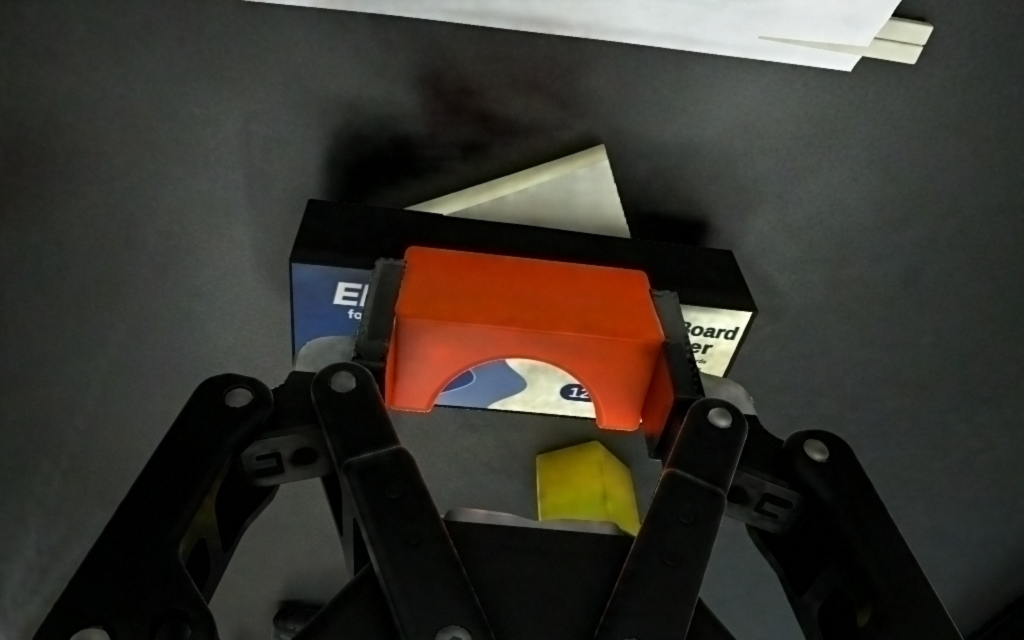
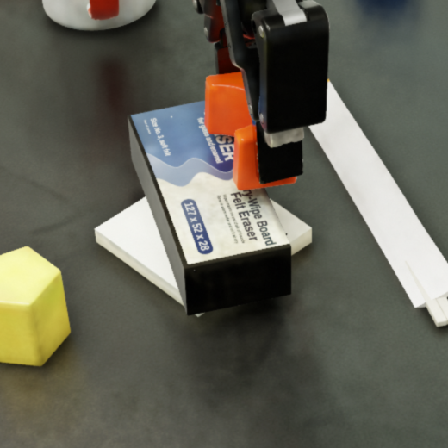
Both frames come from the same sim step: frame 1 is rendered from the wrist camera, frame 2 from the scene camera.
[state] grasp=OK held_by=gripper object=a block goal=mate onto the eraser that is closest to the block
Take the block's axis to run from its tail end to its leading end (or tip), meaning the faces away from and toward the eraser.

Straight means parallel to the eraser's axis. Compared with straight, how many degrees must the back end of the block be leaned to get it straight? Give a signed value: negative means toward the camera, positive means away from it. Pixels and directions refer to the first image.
+6°
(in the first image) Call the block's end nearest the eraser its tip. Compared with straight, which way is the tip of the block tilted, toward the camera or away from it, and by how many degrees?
Away from the camera, 6°
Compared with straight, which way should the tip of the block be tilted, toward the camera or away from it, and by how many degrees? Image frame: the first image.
Toward the camera, 6°
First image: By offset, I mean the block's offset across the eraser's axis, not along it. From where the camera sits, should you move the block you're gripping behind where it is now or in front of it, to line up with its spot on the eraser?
Behind
